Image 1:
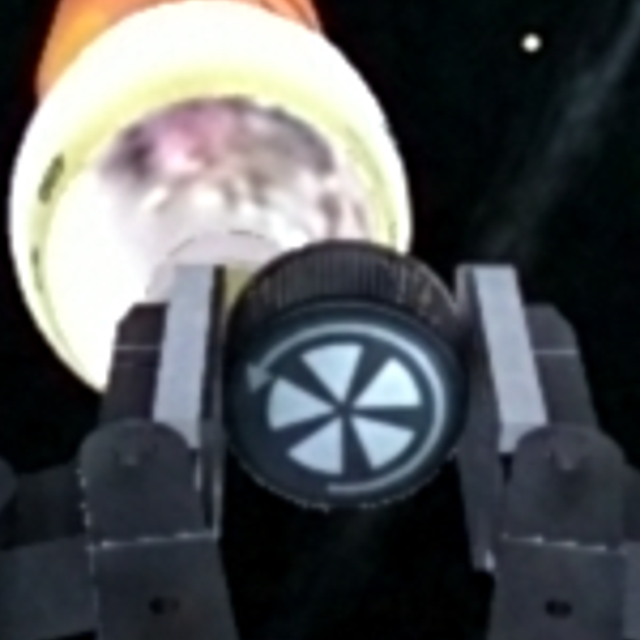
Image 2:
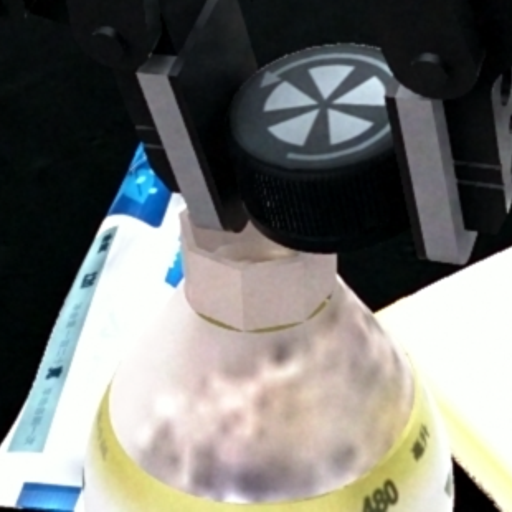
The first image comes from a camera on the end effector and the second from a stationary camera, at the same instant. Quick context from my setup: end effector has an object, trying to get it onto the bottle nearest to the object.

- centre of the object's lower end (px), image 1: (342, 345)
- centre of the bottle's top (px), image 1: (234, 343)
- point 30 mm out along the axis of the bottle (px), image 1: (250, 429)
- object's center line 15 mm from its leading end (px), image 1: (344, 405)
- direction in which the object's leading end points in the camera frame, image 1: [0.01, -0.54, 0.84]
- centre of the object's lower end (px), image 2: (341, 182)
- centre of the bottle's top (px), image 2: (256, 220)
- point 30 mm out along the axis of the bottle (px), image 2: (249, 61)
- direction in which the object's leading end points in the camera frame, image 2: [0.20, 0.75, 0.63]
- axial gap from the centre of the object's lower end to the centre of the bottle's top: 0.0091 m
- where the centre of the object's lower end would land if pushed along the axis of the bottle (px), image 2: (341, 228)
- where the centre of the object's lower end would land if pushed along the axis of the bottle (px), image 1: (334, 323)

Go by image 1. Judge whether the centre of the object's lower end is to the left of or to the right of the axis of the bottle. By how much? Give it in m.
right, 0.0139 m

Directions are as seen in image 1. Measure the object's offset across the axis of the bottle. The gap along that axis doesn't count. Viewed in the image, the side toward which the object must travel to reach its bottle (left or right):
Left

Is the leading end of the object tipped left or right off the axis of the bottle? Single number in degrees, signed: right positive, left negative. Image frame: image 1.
8

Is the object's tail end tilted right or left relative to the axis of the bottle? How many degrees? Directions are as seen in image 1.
left, 8 degrees

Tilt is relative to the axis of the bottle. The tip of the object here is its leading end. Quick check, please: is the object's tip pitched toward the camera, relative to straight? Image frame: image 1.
Yes
